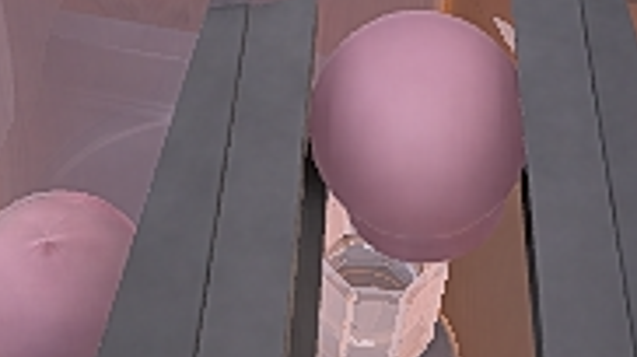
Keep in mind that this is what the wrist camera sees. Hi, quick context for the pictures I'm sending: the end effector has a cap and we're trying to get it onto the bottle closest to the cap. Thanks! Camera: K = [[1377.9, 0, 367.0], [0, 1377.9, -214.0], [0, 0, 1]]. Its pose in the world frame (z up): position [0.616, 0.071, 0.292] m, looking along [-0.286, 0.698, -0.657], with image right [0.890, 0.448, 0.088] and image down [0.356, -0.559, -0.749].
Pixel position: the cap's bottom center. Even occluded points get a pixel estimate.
[425, 195]
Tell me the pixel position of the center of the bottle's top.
[379, 232]
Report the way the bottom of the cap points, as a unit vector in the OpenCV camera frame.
[0.07, 0.81, 0.58]
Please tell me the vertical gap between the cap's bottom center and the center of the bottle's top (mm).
8.6 mm
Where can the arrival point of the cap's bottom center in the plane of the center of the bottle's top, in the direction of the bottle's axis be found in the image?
[417, 234]
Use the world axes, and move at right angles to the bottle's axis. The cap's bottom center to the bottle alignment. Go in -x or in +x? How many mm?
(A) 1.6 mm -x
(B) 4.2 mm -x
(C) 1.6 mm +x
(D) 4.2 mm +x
B
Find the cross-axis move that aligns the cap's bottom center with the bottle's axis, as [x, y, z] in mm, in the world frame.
[-4.2, -2.2, 0.0]
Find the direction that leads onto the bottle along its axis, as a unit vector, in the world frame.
[0.00, 0.00, -1.00]
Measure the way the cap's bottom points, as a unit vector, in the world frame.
[0.19, -0.02, -0.98]
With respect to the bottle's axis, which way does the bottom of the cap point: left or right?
Right
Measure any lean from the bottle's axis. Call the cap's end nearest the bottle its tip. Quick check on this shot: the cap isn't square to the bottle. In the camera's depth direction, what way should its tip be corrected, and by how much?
Away from the camera, 4°
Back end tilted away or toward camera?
away
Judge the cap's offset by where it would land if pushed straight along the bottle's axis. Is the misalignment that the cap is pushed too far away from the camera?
Yes
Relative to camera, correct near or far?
Near
